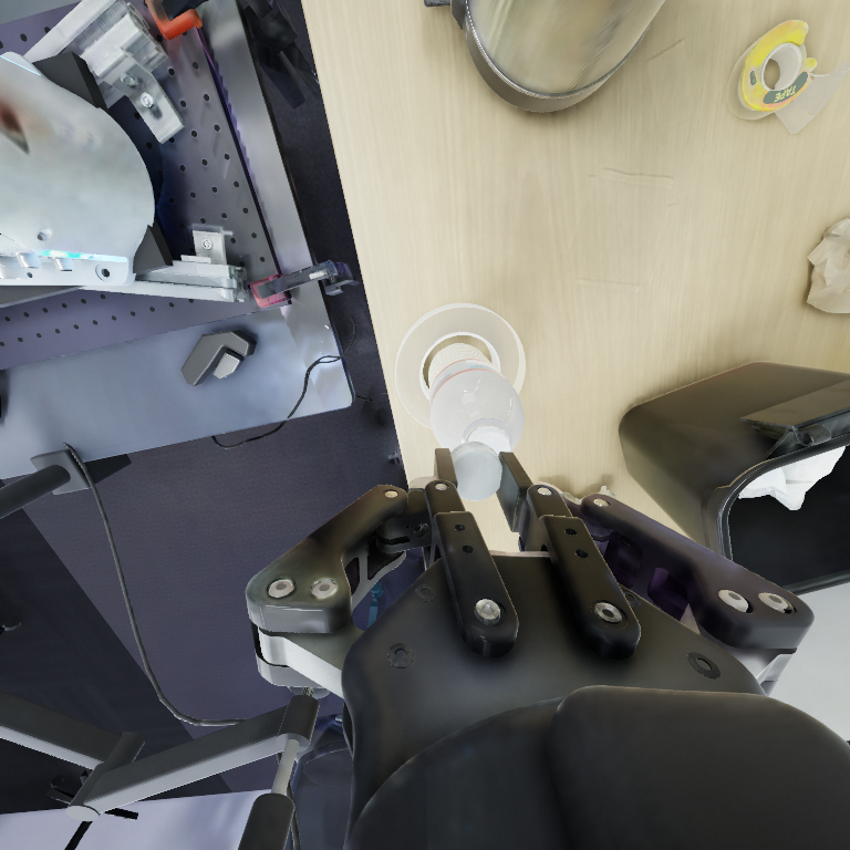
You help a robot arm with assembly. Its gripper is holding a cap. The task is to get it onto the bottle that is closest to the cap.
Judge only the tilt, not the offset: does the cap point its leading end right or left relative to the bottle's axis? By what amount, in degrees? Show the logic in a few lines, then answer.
Leading end at [472, 467]
10 mm back along its center line: [475, 475]
If it were straight, that would be at [475, 477]
The difference has a component of 1.0 px right
At about 2.08 px/mm, that's 1.0 / 2.08 = 0.5 mm
Its tail end leans asin(0.5 / 10) = 3° that way, so its leading end points left
So: left, 3 deg
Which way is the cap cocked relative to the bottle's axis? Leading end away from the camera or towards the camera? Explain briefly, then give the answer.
Leading end at [472, 467]
10 mm back along its center line: [475, 475]
If it were straight, that would be at [475, 477]
The difference has a component of 1.8 px towards the camera
At about 1.8 px/mm, that's 1.8 / 1.8 = 1.0 mm
Its tail end leans asin(1.0 / 10) = 6° that way, so its leading end points away from the camera
So: away
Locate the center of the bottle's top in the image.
[489, 450]
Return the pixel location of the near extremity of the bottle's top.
[484, 433]
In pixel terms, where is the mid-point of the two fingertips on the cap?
[472, 467]
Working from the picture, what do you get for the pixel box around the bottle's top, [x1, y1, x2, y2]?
[469, 431, 510, 468]
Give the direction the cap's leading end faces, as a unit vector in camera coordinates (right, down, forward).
[-0.01, -0.27, 0.96]
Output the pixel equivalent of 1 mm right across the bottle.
1.9
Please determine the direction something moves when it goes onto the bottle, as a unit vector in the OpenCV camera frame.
[0.00, -0.37, 0.93]
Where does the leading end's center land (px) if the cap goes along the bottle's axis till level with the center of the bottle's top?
[469, 455]
